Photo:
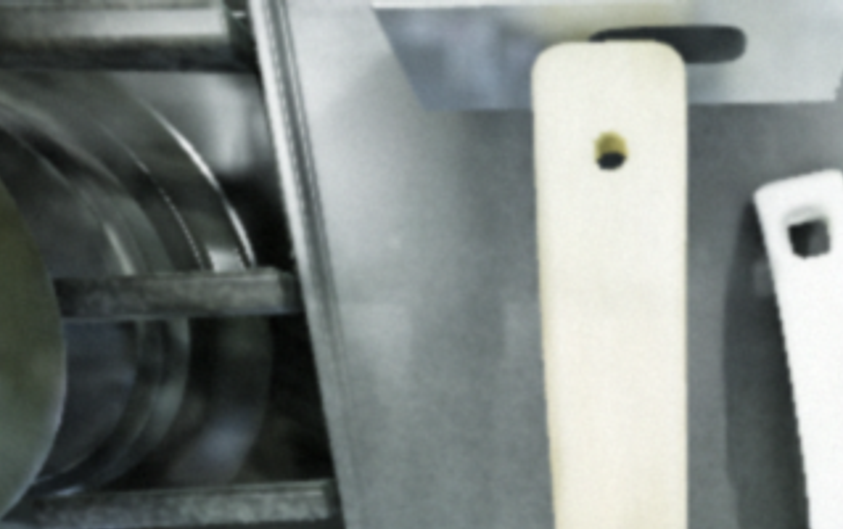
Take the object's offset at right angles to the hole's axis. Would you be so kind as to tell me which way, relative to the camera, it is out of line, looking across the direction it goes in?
Toward the camera

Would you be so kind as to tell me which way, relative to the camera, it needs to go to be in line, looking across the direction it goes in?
Away from the camera

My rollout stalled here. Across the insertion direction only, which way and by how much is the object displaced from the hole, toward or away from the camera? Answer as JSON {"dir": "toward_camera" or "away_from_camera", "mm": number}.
{"dir": "toward_camera", "mm": 1}

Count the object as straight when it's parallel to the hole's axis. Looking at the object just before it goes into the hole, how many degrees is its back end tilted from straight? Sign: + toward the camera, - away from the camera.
-6°

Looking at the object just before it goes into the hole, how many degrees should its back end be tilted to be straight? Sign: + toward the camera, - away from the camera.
+6°

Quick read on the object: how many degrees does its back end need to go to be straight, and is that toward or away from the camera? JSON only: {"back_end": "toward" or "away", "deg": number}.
{"back_end": "toward", "deg": 6}

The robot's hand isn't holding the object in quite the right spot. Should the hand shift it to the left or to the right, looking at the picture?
It should shift it to the right.

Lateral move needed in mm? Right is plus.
10 mm
